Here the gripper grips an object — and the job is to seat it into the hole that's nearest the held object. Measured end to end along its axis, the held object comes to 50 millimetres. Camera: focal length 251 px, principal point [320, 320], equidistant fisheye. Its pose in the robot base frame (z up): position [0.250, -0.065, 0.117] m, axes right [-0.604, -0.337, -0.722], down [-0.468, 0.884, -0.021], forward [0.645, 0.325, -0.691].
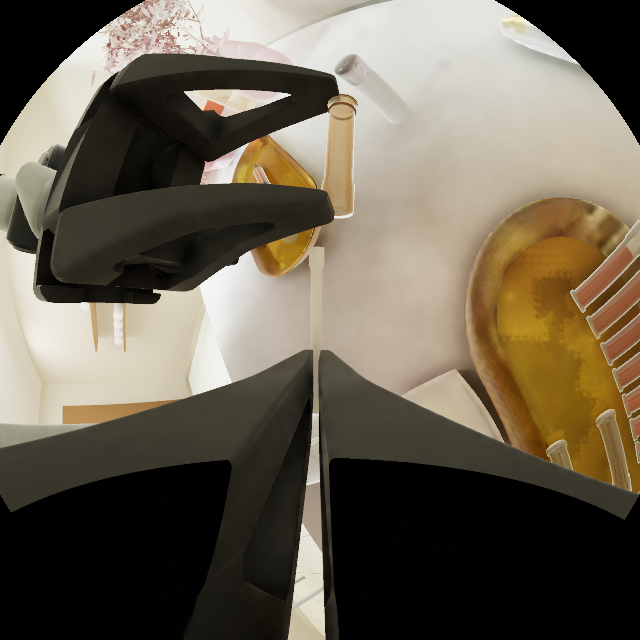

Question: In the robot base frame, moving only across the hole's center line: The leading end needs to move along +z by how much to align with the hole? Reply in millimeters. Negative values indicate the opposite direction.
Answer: -3
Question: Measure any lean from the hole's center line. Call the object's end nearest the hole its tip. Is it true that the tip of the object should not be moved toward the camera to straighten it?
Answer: Yes
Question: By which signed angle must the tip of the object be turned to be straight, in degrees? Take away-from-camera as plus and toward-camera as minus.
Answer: +10°
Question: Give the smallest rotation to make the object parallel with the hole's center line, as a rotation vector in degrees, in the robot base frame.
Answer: [7, 3, 7]
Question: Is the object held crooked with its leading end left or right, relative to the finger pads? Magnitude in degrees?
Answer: 0°
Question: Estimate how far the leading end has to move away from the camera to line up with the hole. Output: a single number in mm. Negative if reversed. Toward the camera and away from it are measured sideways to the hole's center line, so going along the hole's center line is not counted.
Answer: 0
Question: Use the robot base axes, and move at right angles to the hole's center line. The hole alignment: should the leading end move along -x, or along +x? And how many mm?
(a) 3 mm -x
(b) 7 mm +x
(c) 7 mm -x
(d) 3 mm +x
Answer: a
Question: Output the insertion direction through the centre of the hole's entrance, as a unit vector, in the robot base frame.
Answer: [0.40, -0.92, 0.06]
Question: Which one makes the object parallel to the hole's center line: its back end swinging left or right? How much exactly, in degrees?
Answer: Left, 1°
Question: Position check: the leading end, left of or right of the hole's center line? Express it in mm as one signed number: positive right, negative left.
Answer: -5
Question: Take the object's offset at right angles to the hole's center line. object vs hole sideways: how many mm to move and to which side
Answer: 5 mm, right
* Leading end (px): [316, 246]
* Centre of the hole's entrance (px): [336, 212]
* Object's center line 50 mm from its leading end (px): [315, 410]
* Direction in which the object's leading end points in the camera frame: [0.01, -0.97, -0.25]
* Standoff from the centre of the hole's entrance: 10 mm
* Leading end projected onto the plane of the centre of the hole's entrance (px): [317, 211]
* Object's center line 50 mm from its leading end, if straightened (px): [312, 425]
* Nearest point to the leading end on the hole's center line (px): [335, 247]
